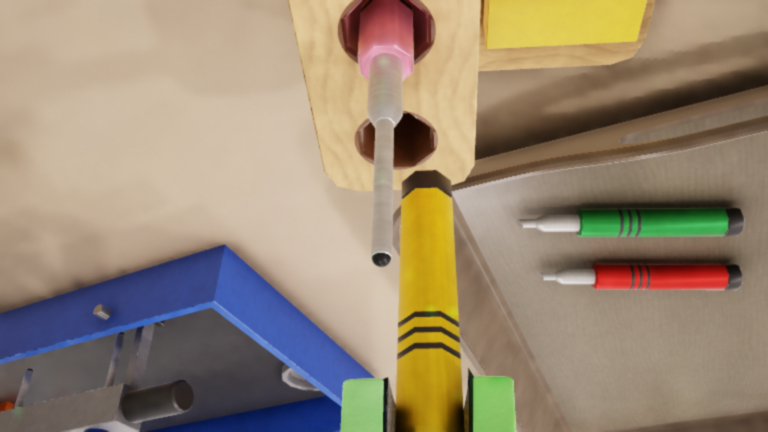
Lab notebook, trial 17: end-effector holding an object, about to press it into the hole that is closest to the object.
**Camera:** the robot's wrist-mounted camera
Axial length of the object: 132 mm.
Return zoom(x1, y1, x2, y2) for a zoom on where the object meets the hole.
zoom(250, 70, 570, 390)
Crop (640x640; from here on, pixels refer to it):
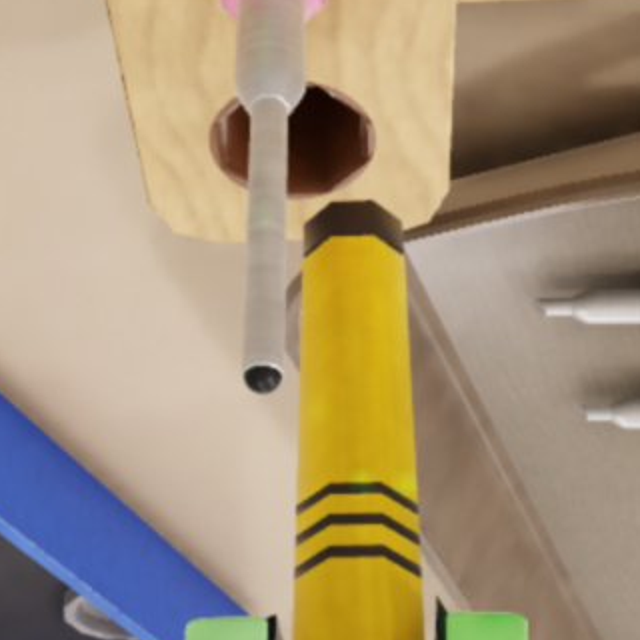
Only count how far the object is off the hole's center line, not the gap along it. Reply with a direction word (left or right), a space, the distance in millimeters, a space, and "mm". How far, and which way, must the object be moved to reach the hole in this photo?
left 8 mm
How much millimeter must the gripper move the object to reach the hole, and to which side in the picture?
8 mm to the left
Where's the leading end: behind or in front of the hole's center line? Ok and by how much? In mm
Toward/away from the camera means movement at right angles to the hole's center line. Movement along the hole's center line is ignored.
4 mm in front
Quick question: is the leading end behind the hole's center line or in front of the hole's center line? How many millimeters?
4 mm in front
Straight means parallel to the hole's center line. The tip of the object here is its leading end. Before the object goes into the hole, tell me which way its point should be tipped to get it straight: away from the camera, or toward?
Toward
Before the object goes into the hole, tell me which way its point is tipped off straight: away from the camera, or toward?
Away
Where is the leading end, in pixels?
[353, 233]
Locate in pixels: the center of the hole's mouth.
[292, 142]
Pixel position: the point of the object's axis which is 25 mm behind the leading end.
[355, 369]
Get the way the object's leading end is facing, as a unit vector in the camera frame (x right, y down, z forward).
[0.04, -0.69, 0.73]
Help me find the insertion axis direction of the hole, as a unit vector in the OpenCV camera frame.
[0.02, -0.78, 0.63]
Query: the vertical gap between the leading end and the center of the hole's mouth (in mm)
21
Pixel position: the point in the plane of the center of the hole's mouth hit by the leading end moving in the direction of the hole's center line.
[350, 122]
